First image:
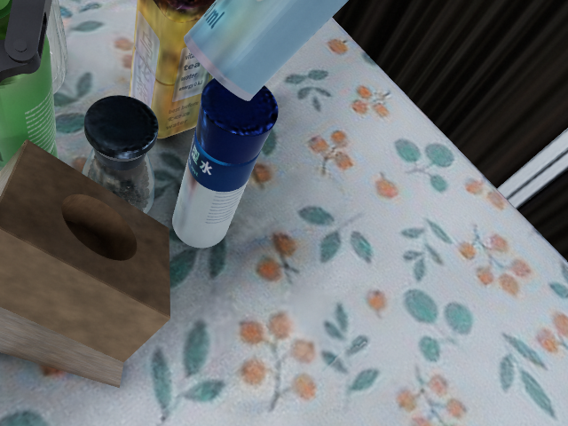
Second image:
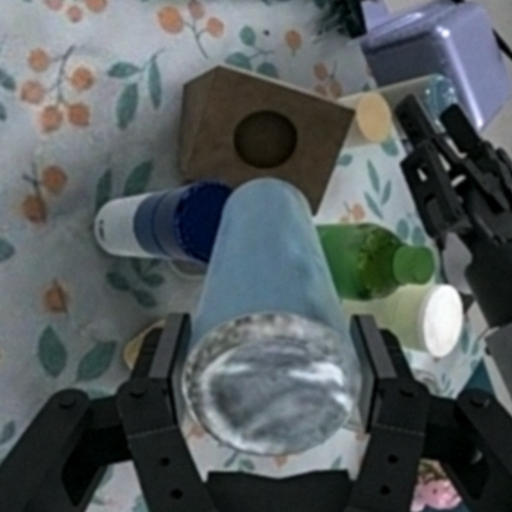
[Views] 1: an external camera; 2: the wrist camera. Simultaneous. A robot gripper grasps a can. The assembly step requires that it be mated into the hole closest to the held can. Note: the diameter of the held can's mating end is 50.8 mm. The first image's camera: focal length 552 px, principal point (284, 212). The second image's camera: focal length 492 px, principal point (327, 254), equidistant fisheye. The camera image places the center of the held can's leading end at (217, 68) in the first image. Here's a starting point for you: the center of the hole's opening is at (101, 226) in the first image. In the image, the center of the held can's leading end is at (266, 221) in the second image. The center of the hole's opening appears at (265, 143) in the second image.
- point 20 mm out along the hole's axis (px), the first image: (120, 205)
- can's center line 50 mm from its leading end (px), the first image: (278, 2)
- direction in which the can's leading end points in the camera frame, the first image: [-0.70, 0.65, 0.29]
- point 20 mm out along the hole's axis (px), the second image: (265, 149)
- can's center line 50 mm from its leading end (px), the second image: (267, 259)
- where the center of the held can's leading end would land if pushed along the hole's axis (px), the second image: (265, 169)
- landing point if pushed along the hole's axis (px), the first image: (95, 204)
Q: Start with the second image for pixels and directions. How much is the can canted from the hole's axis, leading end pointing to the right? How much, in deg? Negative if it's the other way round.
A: 0
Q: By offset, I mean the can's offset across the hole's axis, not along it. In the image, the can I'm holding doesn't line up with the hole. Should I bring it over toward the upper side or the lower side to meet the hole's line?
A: upper
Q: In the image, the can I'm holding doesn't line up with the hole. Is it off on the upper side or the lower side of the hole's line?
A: lower
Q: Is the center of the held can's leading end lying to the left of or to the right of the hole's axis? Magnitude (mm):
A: left, 0.9 mm
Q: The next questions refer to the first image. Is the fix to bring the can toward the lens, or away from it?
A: Toward the lens, 16.8 mm.
